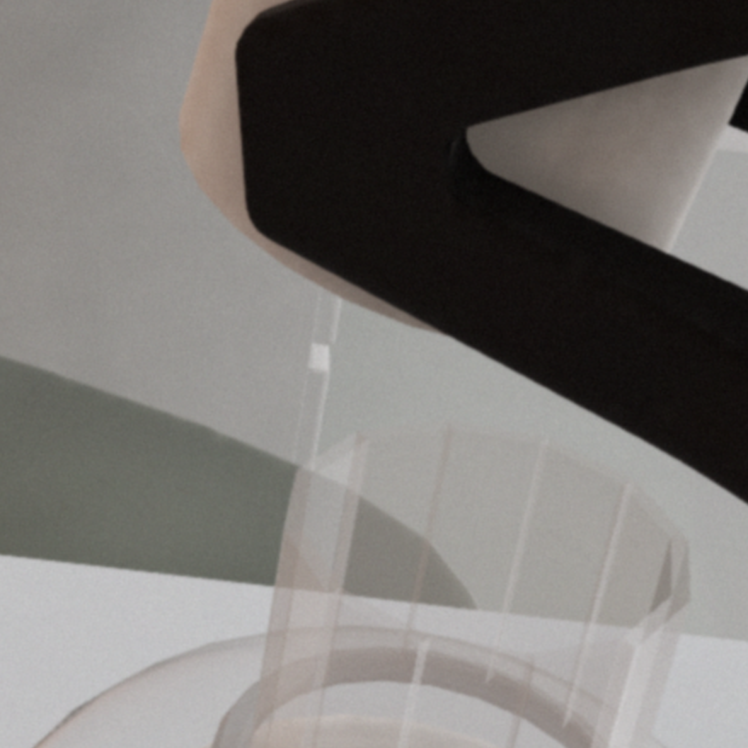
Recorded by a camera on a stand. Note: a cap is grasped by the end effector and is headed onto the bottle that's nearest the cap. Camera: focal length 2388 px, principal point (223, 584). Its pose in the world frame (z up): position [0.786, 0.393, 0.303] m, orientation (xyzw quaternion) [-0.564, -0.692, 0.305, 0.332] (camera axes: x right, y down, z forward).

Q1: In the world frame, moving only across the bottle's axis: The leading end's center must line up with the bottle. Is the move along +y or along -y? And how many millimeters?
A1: 10 mm +y

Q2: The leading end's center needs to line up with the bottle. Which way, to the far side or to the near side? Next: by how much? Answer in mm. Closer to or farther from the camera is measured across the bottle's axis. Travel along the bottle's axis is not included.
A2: 7 mm to the near side

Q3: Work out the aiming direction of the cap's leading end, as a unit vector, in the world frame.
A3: [-0.03, -0.17, -0.99]

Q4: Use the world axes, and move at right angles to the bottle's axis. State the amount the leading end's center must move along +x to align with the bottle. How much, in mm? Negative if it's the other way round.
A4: 7

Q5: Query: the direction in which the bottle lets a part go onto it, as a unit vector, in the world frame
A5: [0.00, 0.00, -1.00]

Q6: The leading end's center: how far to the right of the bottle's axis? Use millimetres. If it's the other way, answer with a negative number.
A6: -11

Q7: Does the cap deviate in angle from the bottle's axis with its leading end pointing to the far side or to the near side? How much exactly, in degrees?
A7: 1 deg to the far side

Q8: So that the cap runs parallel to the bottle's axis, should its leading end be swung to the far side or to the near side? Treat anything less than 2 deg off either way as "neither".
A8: neither

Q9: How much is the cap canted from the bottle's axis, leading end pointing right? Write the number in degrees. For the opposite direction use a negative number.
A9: -10

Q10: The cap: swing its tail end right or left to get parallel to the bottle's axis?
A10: left
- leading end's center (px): (416, 195)
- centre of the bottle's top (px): (489, 533)
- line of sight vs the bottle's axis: 56 deg
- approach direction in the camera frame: [-0.12, 0.80, 0.59]
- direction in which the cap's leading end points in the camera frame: [-0.28, 0.74, 0.62]
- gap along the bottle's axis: 24 mm
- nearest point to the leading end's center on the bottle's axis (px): (550, 263)
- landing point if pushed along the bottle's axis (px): (367, 461)
